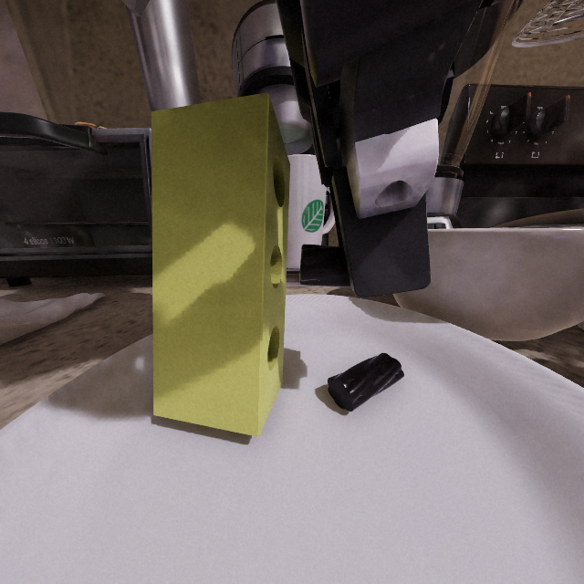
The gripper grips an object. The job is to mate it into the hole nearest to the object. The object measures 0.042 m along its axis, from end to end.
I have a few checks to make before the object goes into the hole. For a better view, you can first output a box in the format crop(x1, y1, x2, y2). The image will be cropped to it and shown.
crop(240, 180, 380, 320)
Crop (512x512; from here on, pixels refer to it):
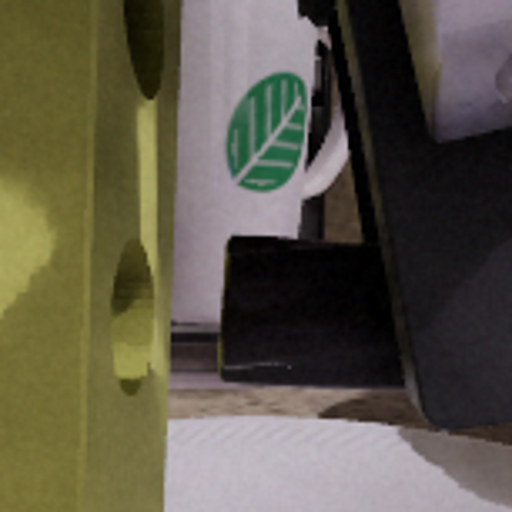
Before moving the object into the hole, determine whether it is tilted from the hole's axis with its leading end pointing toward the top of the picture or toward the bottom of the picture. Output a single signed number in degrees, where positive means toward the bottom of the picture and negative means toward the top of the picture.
-1.5
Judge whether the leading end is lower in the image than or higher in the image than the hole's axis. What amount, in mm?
higher, 1 mm
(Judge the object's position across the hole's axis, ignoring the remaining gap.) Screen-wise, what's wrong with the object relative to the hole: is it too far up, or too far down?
It's too far up on the screen.
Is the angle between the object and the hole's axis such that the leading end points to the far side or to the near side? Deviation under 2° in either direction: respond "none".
near side
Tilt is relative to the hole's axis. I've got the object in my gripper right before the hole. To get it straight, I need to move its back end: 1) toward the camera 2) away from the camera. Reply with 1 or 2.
1
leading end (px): [216, 309]
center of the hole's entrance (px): [135, 319]
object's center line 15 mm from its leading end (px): [354, 315]
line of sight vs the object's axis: 84.3°
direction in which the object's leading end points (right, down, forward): [-0.99, -0.07, 0.13]
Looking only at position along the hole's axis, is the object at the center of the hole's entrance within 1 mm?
no
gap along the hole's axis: 10 mm
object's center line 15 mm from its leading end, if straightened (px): [355, 312]
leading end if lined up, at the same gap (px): [217, 321]
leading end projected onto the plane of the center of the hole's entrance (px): [132, 307]
